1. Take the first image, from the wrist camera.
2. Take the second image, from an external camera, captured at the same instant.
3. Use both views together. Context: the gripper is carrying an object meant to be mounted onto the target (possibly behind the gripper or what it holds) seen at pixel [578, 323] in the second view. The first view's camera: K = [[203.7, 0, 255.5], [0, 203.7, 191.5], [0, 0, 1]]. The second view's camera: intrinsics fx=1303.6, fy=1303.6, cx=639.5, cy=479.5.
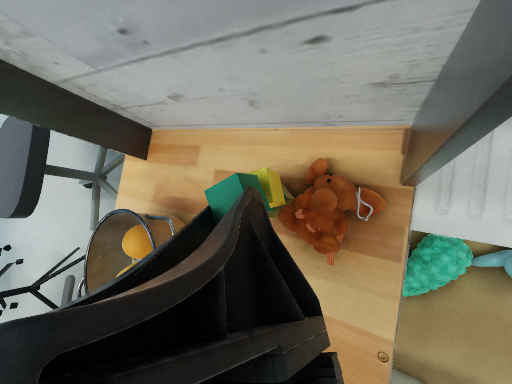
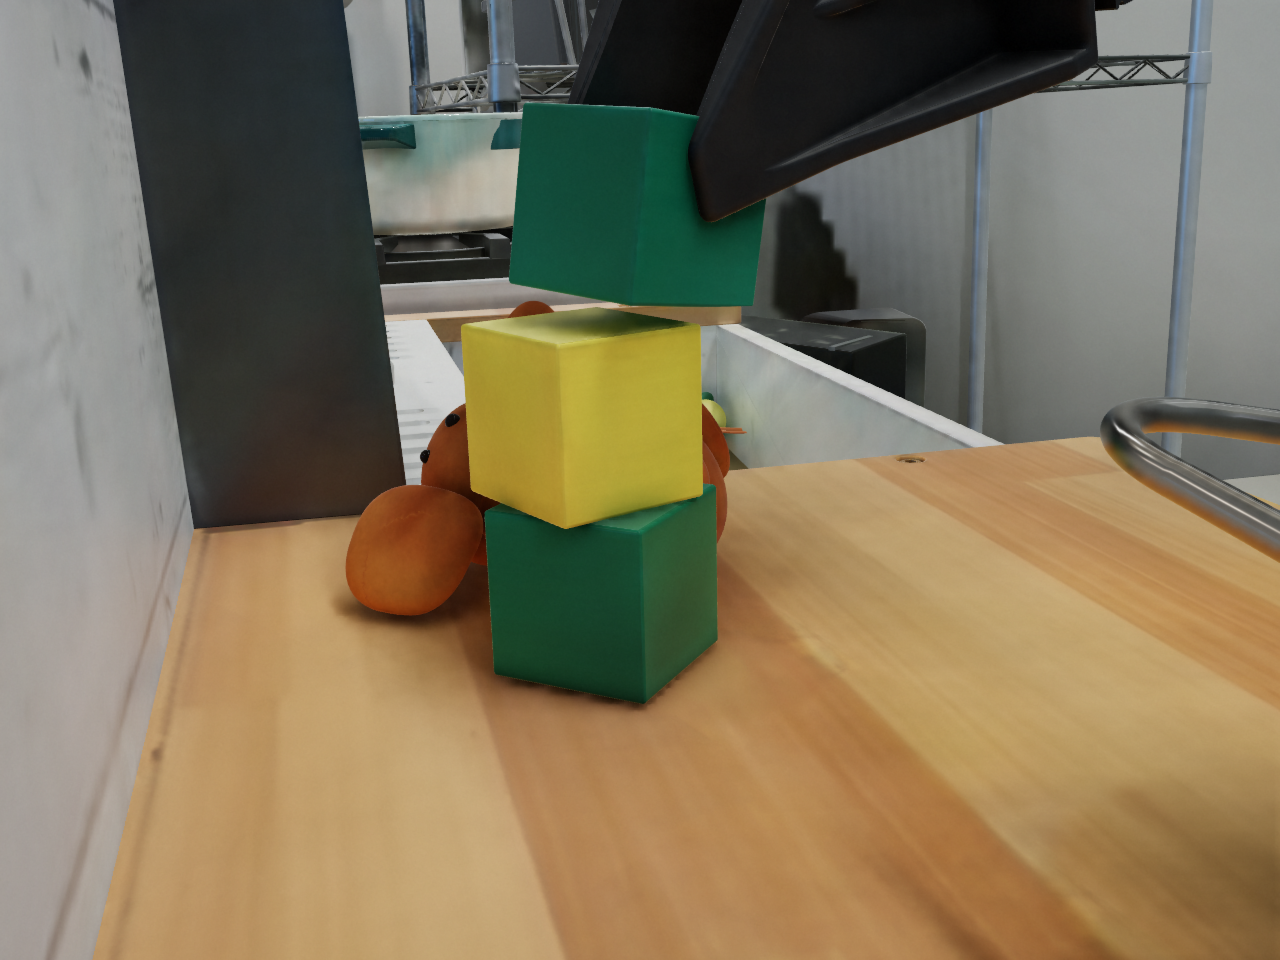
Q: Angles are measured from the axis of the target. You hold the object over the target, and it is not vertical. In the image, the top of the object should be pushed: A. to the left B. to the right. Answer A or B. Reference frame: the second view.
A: A
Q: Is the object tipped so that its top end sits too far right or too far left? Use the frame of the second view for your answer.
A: right
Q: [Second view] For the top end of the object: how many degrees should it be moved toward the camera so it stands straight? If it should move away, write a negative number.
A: +3°
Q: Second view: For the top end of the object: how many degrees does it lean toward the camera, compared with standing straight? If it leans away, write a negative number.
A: -3°
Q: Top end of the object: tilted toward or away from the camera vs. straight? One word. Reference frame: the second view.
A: away
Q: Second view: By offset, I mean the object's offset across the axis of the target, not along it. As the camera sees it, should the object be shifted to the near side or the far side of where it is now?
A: the near side
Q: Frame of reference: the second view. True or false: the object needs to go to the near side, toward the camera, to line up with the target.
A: True
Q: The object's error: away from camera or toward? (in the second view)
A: Away from the camera.
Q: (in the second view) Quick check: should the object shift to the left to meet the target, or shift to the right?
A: It should shift to the left.
